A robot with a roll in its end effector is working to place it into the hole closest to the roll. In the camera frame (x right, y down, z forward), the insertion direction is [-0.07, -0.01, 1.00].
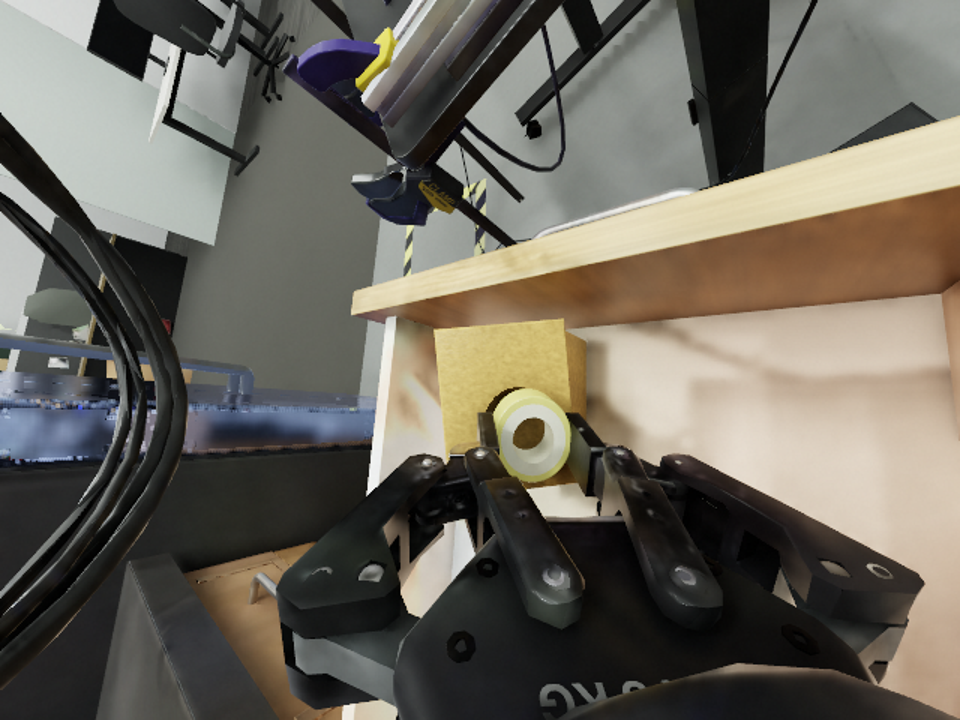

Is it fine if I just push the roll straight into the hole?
No. Swing the roll's rear end 8° up in the image, pivoting on its leading end. Move the roll 2 mm left and 2 mm down in the image. Then slide it straight in.

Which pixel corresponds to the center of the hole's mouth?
(519, 429)

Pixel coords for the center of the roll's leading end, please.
(526, 428)

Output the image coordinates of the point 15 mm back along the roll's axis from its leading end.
(532, 440)

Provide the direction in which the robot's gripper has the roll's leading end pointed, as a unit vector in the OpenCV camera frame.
[-0.06, -0.15, 0.99]

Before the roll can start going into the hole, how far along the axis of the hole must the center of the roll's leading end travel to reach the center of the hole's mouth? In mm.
Can't tell exactly at this size: about 0 to 7 mm. A closer look would help.

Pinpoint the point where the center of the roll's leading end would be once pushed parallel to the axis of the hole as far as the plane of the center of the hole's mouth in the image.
(524, 426)

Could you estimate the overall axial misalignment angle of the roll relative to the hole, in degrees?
8°

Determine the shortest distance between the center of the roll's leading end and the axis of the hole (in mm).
3 mm
